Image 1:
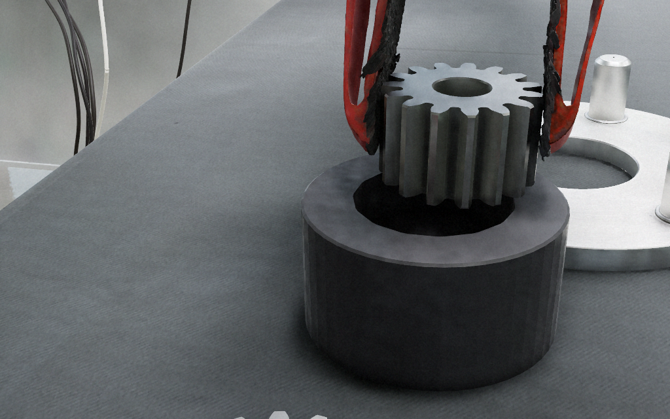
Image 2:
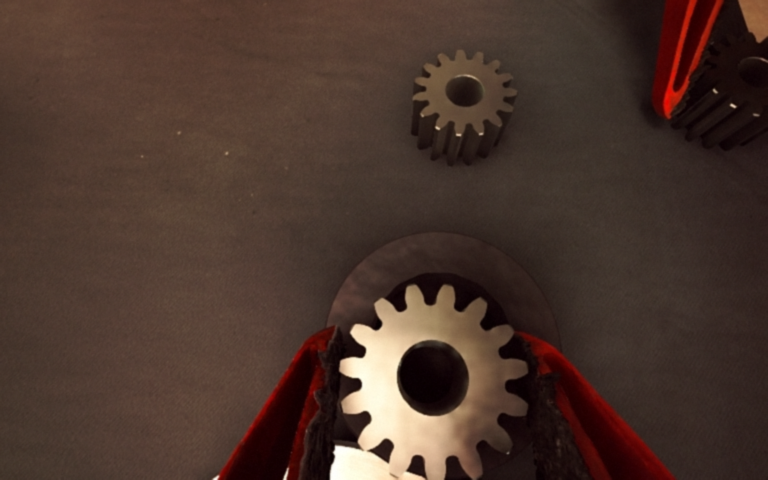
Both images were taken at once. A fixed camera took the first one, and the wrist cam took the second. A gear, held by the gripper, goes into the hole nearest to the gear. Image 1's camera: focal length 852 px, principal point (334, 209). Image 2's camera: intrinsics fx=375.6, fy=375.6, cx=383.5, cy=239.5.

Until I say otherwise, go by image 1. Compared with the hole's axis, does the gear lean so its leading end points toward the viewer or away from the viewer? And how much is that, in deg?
1° away
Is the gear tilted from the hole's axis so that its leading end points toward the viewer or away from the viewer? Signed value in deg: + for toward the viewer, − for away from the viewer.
-1
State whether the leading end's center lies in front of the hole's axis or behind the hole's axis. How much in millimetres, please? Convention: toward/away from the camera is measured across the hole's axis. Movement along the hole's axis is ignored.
8 mm behind
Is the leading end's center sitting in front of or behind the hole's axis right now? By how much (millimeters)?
8 mm behind
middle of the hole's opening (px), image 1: (433, 198)
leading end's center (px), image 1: (456, 174)
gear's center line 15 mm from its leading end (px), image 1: (459, 123)
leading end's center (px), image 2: (425, 374)
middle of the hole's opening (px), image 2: (440, 342)
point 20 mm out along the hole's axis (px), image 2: (450, 339)
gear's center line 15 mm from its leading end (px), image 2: (429, 375)
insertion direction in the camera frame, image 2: [0.03, 0.31, 0.95]
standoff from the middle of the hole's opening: 4 mm
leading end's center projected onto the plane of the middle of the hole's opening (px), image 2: (425, 373)
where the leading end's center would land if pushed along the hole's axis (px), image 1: (455, 186)
